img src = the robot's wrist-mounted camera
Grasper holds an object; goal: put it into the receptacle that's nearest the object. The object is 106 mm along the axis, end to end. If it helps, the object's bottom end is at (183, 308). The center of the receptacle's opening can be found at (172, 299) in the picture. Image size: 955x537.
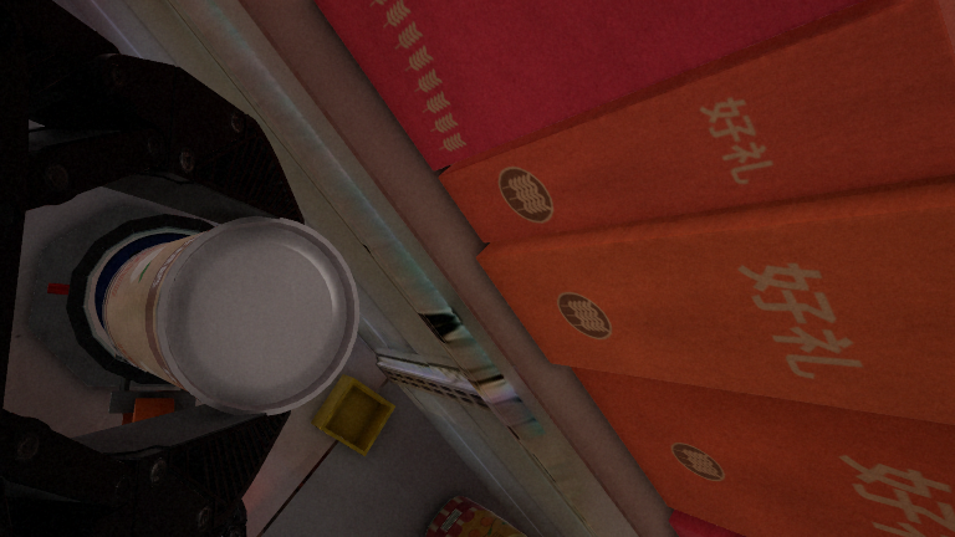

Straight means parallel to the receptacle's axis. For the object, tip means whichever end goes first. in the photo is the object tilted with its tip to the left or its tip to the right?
left

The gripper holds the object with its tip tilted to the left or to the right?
The tip is tilted to the left.
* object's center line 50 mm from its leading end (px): (216, 311)

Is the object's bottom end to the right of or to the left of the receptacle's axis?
right
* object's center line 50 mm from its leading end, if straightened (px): (196, 311)
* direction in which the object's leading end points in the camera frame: [-0.66, 0.04, 0.75]

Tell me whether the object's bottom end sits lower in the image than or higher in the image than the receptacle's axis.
lower

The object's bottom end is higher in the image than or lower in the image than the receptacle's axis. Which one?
lower
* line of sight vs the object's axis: 13 deg
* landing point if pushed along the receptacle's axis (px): (181, 308)

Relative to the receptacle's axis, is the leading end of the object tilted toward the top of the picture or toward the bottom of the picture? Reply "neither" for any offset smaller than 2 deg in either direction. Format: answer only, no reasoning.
neither

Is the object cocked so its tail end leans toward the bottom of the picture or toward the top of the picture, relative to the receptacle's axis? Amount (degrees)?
0 deg
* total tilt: 8 deg
